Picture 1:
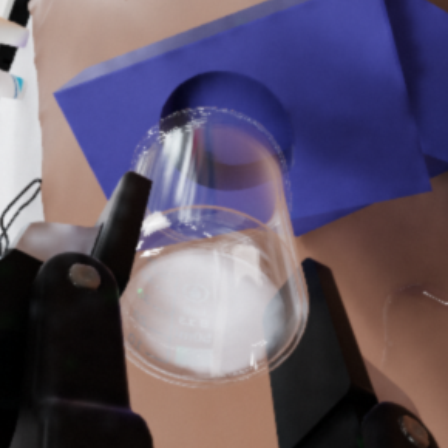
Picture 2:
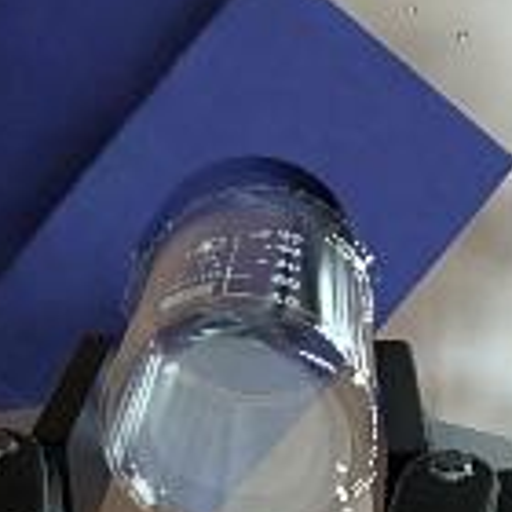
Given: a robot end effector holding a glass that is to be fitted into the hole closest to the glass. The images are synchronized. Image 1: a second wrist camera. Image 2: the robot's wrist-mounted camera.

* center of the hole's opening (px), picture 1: x=227, y=137
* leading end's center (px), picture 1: x=212, y=181
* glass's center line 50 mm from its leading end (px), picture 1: x=211, y=291
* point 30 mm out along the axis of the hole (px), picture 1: x=215, y=176
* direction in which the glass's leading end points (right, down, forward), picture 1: [0.08, -0.40, 0.91]
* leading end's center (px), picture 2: x=250, y=296
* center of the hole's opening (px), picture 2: x=242, y=257
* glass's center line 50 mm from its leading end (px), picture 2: x=230, y=413
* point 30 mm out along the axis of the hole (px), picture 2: x=248, y=291
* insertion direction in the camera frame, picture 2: [-0.13, -0.02, 0.99]
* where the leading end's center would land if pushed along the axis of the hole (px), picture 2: x=243, y=257
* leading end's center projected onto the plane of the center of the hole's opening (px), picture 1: x=227, y=137
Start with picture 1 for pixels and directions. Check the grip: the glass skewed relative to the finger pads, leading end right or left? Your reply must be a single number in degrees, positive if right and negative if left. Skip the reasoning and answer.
0
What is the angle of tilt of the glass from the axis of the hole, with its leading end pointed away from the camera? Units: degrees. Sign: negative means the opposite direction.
+4
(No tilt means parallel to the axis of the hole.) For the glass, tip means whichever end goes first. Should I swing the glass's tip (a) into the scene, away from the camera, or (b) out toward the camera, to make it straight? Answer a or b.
b
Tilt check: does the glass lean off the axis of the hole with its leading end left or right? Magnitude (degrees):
left, 8°
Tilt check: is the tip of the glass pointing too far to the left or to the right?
left
